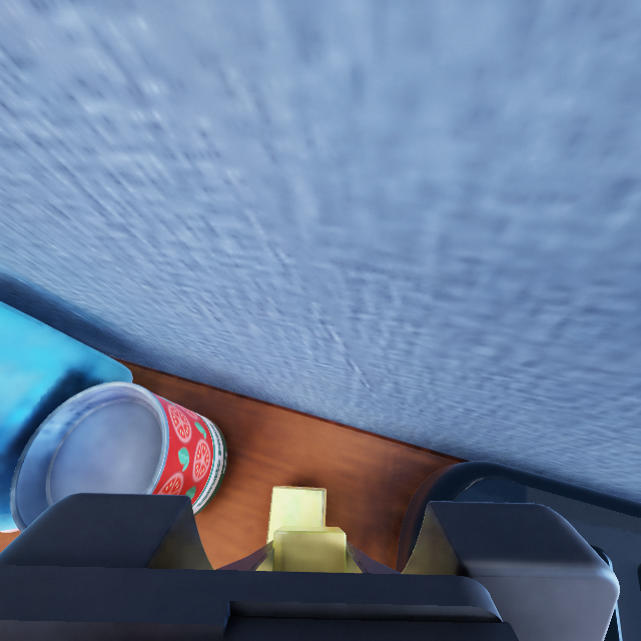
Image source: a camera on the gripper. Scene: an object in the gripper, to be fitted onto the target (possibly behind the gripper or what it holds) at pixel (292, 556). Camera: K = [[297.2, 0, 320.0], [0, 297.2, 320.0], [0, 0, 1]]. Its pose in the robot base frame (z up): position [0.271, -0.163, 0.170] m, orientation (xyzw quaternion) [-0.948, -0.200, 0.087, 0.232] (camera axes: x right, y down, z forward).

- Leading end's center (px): [309, 566]
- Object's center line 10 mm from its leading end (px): [309, 571]
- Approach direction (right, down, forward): [0.07, 0.48, 0.88]
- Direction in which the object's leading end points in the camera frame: [-0.02, 0.52, 0.85]

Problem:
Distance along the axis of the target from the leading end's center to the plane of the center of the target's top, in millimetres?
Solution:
Hard to tell from nearly end-on: about 13 to 34 mm. A look from the side would help.
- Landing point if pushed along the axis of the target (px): [313, 558]
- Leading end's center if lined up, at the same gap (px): [287, 564]
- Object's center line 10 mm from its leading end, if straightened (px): [307, 572]

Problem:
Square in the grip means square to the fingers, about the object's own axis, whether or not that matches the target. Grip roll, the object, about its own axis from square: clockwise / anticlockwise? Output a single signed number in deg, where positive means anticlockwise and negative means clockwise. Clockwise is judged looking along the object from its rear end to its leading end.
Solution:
1

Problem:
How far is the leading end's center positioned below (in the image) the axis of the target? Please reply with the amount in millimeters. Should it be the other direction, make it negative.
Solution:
0.8

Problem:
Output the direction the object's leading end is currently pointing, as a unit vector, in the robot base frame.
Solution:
[-0.06, -0.09, -0.99]

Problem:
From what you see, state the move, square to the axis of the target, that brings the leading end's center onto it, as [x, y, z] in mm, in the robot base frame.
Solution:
[-9.7, -3.6, 0.0]

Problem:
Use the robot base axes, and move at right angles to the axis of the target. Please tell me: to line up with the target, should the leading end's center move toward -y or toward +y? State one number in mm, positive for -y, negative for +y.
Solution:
3.6

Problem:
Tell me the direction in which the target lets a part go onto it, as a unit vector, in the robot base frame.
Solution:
[0.00, 0.00, -1.00]

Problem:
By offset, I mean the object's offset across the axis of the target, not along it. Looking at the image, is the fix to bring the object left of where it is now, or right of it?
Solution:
The fix is to bring it left.

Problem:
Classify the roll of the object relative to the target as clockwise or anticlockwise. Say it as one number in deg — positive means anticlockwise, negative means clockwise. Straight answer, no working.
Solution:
3
